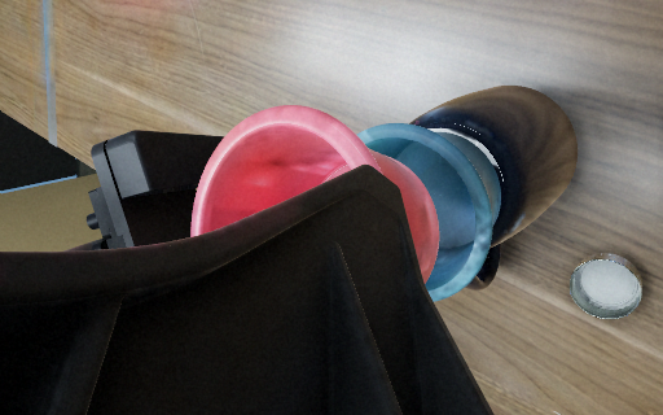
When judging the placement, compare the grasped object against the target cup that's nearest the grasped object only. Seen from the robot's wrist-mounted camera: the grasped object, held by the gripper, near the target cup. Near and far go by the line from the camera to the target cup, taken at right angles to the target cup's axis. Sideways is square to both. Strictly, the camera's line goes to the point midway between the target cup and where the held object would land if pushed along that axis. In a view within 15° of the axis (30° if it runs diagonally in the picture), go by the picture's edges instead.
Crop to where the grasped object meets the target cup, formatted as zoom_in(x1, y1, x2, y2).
zoom_in(230, 70, 570, 410)
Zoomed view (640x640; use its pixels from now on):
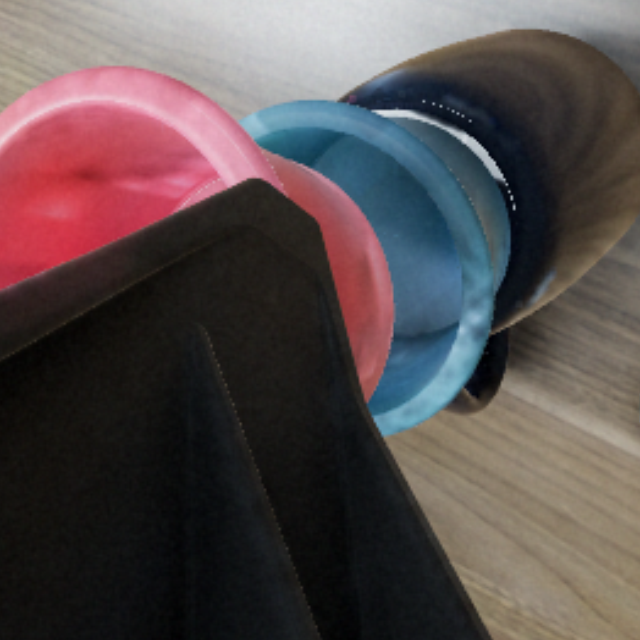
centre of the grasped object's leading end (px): (259, 307)
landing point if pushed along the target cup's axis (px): (350, 255)
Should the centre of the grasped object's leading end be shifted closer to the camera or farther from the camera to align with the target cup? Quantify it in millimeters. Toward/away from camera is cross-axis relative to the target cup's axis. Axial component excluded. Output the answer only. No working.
10.4 mm farther
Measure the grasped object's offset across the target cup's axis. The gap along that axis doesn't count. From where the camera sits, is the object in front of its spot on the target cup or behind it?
in front
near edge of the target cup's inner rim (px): (438, 207)
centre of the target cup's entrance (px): (314, 278)
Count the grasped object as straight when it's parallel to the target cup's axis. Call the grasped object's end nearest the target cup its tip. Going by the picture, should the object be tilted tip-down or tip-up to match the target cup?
tip-up
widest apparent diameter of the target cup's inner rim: 302 px
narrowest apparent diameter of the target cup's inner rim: 259 px
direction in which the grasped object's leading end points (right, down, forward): [0.59, 0.00, 0.81]
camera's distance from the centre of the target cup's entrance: 21.0 cm
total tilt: 15°
